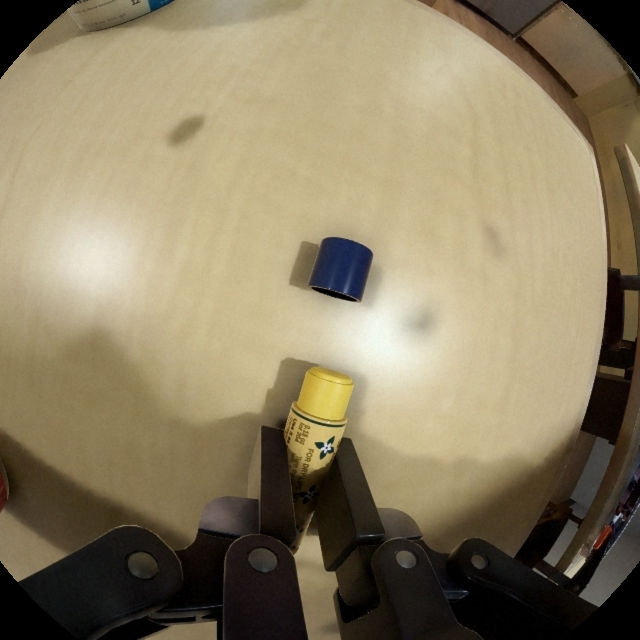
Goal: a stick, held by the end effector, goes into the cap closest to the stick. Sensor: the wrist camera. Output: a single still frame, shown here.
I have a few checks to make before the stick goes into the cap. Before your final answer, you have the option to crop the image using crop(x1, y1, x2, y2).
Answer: crop(250, 210, 570, 530)
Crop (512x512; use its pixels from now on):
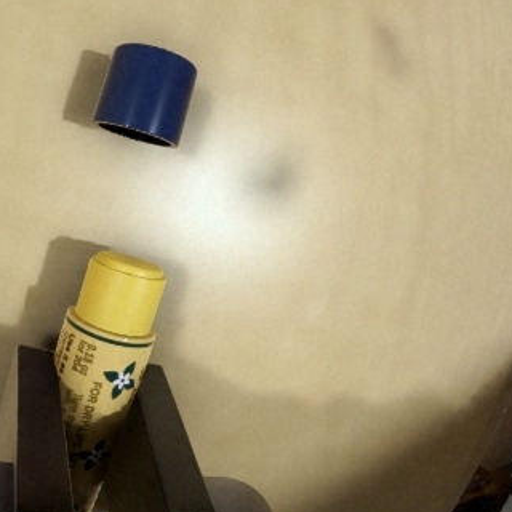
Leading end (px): (131,259)
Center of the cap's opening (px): (134,135)
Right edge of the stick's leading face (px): (168,270)
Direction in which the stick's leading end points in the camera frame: [0.28, -0.96, 0.03]
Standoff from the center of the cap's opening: 21 mm
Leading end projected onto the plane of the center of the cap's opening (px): (165,142)

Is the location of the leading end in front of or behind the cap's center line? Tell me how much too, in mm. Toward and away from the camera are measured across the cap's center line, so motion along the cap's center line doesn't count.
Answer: Hard to tell from this view: probably between 5 mm in front and 5 mm behind. I'd look again from closer, or from another side.

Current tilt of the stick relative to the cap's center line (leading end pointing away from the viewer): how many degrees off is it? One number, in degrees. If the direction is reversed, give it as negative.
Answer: 0.8

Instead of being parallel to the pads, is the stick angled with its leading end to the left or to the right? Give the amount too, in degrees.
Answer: 0.9 deg right
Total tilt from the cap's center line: 0.8 deg
